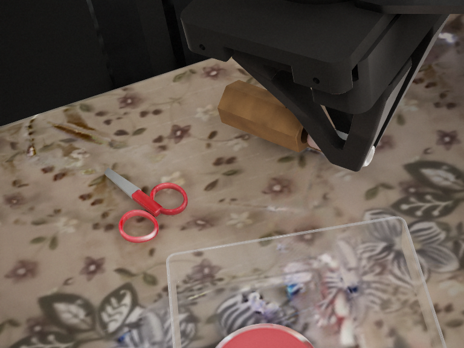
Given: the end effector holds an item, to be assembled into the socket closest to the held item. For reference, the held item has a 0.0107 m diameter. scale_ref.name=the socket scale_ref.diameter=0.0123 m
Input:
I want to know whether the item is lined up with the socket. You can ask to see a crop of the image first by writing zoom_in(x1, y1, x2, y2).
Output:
zoom_in(270, 70, 390, 190)
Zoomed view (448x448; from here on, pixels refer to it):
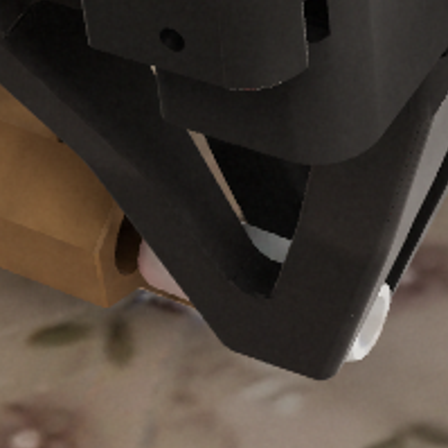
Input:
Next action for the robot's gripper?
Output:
Move the item 0.8 mm up in the image and 2.0 mm towards the camera. Then push it straight in.
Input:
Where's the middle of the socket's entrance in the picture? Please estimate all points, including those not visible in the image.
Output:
(141, 225)
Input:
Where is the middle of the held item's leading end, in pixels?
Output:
(157, 239)
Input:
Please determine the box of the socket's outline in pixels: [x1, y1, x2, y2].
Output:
[115, 176, 167, 275]
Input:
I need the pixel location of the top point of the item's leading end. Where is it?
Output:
(174, 196)
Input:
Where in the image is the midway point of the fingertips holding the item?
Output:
(308, 323)
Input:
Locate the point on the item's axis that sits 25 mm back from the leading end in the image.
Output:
(346, 312)
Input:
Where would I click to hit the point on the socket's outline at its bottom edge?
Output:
(122, 275)
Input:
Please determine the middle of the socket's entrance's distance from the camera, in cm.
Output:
37.6 cm
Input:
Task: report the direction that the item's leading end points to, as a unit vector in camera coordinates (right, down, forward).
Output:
[-0.83, -0.36, 0.44]
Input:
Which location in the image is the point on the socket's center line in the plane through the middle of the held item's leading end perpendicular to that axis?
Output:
(154, 230)
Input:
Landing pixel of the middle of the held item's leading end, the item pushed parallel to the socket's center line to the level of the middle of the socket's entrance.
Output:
(145, 234)
